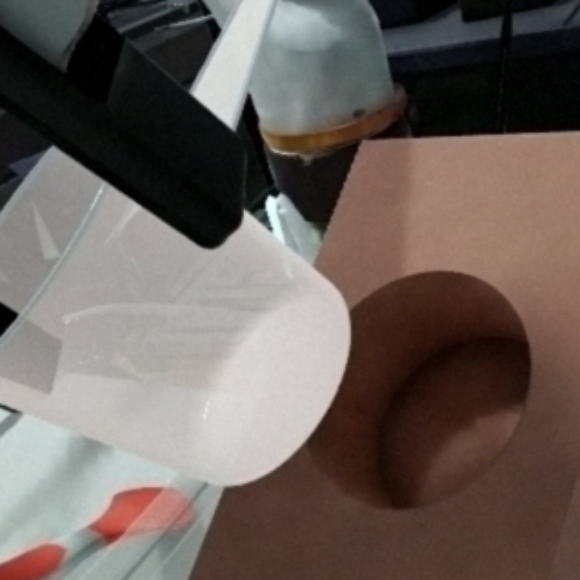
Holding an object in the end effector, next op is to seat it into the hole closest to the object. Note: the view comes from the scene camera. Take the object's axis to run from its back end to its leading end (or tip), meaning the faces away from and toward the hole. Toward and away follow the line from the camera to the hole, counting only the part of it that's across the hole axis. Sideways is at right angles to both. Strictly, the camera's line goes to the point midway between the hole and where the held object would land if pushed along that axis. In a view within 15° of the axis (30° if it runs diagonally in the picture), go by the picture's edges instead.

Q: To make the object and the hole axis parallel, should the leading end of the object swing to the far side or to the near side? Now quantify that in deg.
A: 13° to the far side
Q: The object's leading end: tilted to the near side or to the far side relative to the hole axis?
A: near side
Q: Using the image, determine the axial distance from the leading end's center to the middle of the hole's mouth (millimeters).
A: 6.3
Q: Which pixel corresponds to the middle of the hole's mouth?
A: (408, 384)
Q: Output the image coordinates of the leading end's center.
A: (273, 383)
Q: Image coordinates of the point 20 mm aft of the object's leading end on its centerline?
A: (185, 331)
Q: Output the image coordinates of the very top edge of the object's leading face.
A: (334, 290)
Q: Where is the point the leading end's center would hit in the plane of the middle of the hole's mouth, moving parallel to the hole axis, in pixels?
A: (292, 395)
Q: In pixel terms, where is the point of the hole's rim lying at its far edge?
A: (329, 334)
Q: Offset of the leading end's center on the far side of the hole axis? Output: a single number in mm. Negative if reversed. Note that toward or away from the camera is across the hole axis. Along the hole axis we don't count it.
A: 22.3
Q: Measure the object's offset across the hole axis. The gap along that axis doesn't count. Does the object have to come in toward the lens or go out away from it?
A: in
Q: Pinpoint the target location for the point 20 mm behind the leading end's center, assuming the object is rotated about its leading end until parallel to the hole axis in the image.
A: (198, 338)
